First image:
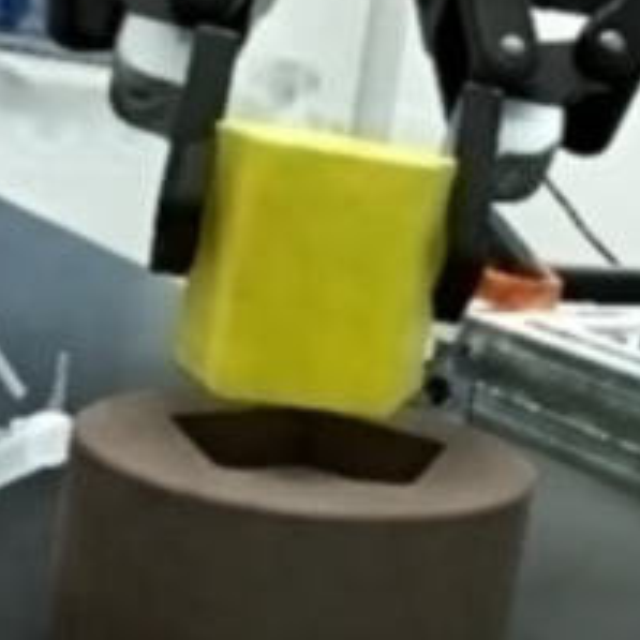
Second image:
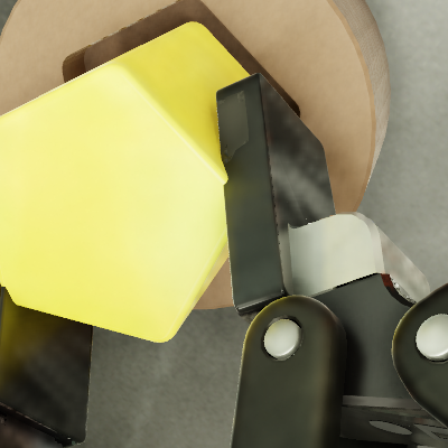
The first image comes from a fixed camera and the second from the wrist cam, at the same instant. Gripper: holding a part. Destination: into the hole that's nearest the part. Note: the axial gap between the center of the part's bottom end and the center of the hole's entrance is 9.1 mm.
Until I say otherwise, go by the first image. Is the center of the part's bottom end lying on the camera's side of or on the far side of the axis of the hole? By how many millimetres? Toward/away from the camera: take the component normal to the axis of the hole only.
1.9 mm to the far side
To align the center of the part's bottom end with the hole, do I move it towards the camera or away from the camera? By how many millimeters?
1.9 mm towards
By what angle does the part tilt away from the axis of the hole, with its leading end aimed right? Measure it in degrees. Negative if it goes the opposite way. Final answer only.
-1
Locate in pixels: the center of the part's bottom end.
(300, 382)
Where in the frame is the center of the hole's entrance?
(312, 441)
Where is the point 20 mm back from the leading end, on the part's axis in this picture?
(320, 261)
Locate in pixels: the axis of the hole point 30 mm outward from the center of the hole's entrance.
(340, 261)
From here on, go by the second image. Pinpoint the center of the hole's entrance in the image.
(173, 124)
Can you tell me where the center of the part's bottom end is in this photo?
(179, 140)
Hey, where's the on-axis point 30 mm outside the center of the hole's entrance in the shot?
(119, 168)
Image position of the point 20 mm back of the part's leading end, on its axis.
(142, 172)
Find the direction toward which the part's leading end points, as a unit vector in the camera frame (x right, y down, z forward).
[0.25, -0.29, 0.92]
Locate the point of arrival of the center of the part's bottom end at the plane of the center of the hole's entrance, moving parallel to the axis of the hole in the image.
(193, 128)
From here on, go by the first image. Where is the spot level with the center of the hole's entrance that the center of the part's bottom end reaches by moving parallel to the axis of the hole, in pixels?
(292, 436)
